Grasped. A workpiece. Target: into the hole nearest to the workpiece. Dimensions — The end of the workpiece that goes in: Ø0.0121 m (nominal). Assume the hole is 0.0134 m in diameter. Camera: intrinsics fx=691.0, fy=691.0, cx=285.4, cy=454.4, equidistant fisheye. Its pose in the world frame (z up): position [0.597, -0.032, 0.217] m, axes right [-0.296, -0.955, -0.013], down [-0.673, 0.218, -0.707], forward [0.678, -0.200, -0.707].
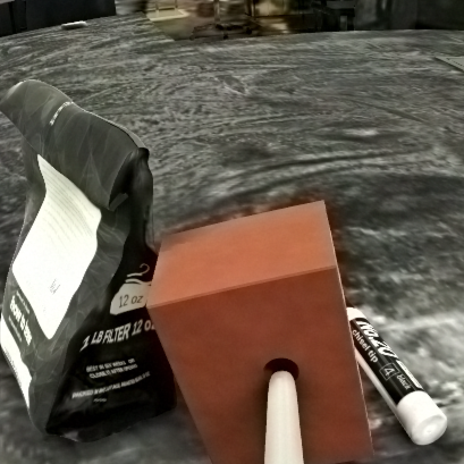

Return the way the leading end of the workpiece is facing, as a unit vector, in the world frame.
[0.96, -0.28, 0.06]
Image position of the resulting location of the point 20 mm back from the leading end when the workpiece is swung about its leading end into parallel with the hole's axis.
[283, 412]
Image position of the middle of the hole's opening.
[281, 372]
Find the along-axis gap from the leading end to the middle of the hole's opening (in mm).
1.7
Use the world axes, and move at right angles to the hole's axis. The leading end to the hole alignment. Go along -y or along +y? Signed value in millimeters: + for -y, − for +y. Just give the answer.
-0.2
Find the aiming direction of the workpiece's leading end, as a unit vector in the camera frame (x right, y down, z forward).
[-0.02, -0.75, 0.66]
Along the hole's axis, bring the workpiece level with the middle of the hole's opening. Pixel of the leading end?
[281, 373]
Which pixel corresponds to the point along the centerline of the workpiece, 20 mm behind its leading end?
[282, 414]
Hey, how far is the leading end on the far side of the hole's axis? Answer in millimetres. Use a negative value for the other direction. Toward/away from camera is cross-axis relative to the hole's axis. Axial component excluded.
0.3
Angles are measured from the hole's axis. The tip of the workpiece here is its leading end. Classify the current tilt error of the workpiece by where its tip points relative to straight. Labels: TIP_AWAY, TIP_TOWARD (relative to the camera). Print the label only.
TIP_TOWARD
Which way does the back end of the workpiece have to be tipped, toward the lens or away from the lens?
Toward the lens
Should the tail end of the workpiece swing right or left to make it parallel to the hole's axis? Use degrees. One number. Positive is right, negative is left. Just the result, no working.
1
